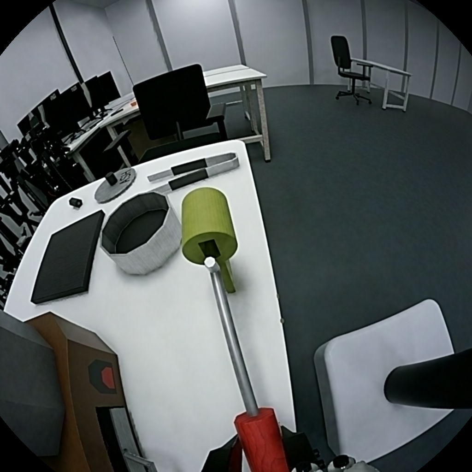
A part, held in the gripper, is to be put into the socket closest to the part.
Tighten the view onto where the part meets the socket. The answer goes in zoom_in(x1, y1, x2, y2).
zoom_in(140, 200, 290, 350)
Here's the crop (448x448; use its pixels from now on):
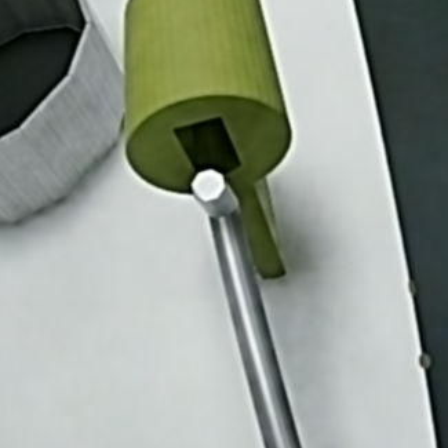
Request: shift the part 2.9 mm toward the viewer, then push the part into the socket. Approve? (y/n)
No. Tilt the part's rear end 4° to the left and 9° toward the viewer, pivoting on its leading end. Then make that move, and slide it straight in.
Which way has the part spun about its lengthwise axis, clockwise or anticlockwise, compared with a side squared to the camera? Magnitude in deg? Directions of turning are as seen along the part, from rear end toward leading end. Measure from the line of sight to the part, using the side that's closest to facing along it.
Anticlockwise, 8°
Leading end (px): (214, 185)
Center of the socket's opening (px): (209, 150)
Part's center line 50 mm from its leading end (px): (268, 407)
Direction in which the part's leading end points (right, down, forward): [-0.25, -0.83, 0.50]
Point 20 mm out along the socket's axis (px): (220, 226)
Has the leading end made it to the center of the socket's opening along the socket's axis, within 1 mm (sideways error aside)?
No
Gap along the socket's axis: 7.8 mm
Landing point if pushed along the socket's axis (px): (210, 157)
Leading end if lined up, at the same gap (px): (213, 178)
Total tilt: 10°
